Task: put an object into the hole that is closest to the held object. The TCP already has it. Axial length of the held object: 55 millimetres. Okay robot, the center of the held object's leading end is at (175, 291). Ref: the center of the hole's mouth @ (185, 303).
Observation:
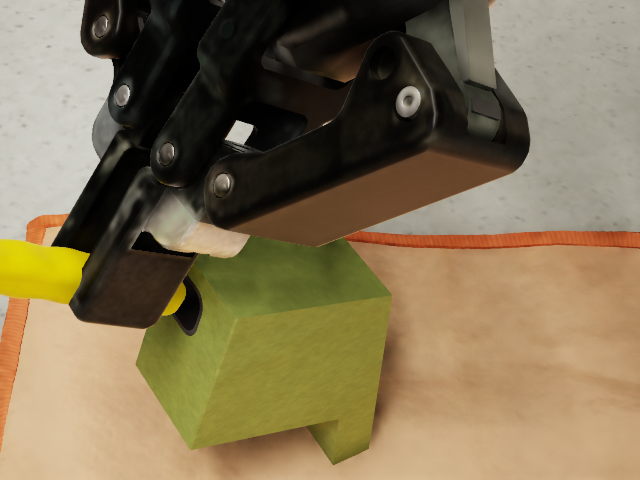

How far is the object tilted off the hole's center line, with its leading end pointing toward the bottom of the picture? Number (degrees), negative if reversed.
12
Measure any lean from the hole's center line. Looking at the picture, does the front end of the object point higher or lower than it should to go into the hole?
lower
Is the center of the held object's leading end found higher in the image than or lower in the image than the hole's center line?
Higher
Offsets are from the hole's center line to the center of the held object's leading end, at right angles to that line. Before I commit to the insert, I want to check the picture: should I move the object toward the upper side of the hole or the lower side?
Move it toward the lower side in the picture.
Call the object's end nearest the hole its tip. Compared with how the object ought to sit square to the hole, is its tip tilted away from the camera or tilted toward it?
Away from the camera
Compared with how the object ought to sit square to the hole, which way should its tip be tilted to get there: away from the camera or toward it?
Toward it
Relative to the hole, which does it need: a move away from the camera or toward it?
away
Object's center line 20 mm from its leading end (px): (106, 281)
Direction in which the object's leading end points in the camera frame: [0.69, 0.14, 0.71]
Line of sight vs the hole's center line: 60 degrees
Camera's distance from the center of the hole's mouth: 33.8 cm
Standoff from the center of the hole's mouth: 3.7 mm
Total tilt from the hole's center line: 17 degrees
